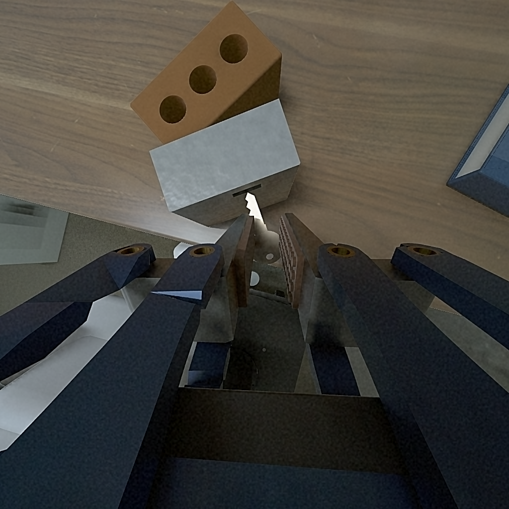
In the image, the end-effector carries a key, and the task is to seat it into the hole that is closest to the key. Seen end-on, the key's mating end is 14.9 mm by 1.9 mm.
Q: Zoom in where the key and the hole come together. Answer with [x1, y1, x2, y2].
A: [200, 160, 320, 280]
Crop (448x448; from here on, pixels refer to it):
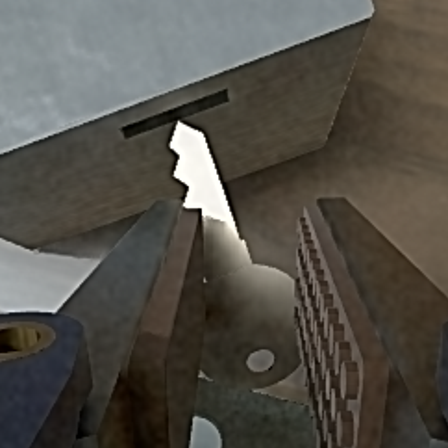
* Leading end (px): (180, 123)
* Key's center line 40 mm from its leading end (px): (257, 355)
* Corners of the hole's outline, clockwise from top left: (118, 128), (228, 88), (229, 101), (125, 139)
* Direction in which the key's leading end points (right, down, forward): [-0.32, -0.94, -0.13]
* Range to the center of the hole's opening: 10.9 cm
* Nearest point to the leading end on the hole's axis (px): (178, 123)
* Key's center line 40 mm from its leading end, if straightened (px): (258, 358)
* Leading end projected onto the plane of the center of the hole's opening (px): (177, 113)
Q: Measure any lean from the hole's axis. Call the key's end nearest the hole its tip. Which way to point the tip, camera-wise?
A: Away from the camera.
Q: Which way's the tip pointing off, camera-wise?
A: Toward the camera.
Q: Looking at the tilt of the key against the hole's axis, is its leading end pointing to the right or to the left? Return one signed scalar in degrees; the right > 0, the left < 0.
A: 0
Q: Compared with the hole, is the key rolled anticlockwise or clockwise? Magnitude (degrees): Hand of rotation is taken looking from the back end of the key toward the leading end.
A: Anticlockwise, 1°
